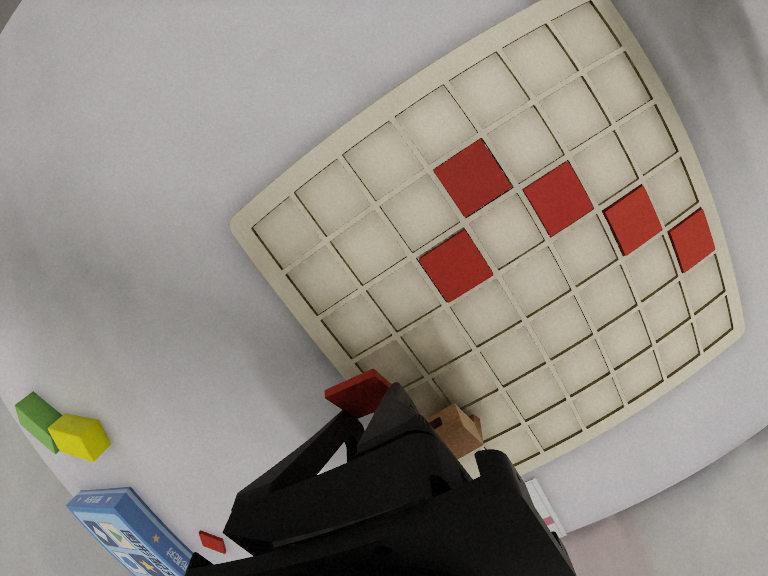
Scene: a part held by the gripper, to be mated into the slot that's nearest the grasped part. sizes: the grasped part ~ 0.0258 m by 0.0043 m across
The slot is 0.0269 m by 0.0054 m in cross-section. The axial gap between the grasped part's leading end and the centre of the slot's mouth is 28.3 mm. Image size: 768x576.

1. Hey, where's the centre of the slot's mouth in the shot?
[419, 433]
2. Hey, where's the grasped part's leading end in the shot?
[379, 406]
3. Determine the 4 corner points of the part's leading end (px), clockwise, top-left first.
[355, 411], [402, 392], [403, 400], [356, 419]
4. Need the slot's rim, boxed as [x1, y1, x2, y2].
[396, 416, 442, 449]
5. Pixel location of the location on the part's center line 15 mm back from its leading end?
[361, 393]
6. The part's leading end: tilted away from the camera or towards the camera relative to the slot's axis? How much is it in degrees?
9° away
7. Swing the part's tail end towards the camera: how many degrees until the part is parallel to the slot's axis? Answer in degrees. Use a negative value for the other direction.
-9
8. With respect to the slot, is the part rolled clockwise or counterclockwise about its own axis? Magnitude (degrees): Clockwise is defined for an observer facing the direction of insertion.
7° clockwise
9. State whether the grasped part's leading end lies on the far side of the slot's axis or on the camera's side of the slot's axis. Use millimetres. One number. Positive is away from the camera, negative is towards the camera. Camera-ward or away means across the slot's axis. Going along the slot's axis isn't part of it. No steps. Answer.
5.3
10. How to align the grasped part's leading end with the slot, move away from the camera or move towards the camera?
towards
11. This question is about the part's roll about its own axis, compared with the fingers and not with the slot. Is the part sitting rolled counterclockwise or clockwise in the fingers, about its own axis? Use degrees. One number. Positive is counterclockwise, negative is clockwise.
-6
